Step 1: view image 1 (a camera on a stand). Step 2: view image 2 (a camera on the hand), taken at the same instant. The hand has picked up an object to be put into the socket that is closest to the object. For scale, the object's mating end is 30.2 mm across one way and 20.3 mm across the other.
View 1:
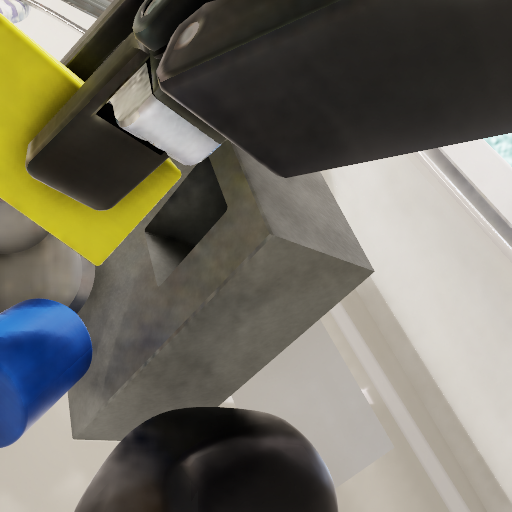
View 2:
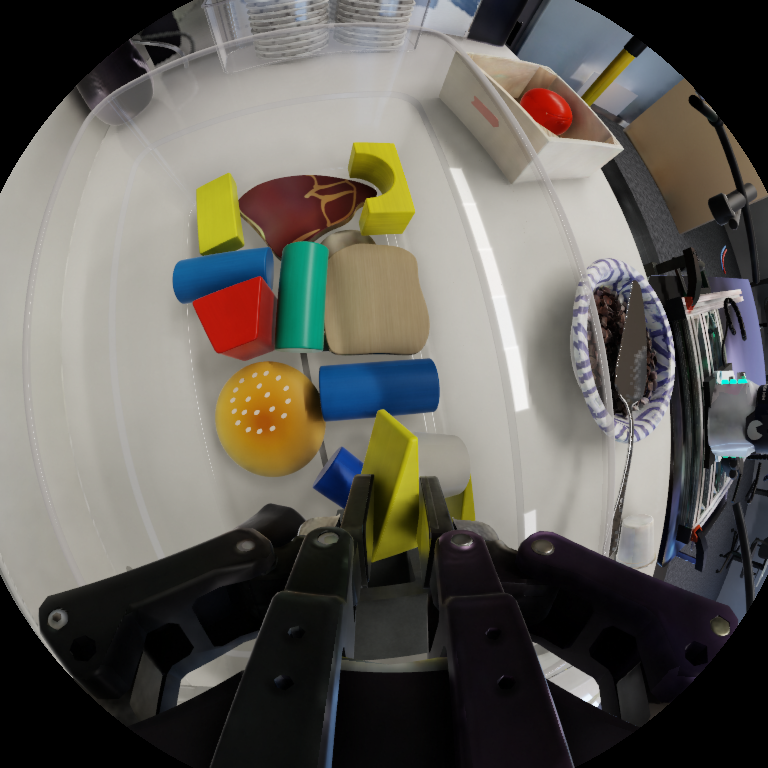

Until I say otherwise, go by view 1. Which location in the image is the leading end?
(126, 201)
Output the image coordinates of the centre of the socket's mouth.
(182, 220)
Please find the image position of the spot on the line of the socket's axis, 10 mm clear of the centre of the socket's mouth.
(149, 209)
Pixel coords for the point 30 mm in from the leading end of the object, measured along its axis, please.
(23, 132)
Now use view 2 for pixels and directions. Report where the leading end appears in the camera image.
(382, 531)
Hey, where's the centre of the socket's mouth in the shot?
(385, 563)
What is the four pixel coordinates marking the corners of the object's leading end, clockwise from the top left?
(349, 516), (391, 504), (420, 547), (370, 564)
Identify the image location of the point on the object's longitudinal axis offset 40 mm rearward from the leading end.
(371, 446)
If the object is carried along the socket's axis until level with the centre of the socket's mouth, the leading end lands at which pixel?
(386, 563)
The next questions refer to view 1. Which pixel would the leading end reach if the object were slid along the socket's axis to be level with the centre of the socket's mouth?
(181, 219)
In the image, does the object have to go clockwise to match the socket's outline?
Yes.
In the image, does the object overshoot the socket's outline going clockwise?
No.
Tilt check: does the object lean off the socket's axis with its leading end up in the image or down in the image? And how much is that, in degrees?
Down, 12.9 deg
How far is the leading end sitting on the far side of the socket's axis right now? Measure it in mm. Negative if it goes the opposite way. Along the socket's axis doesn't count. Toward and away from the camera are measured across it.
1
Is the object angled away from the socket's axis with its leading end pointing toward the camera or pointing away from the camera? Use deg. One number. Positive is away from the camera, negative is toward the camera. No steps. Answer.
8.9
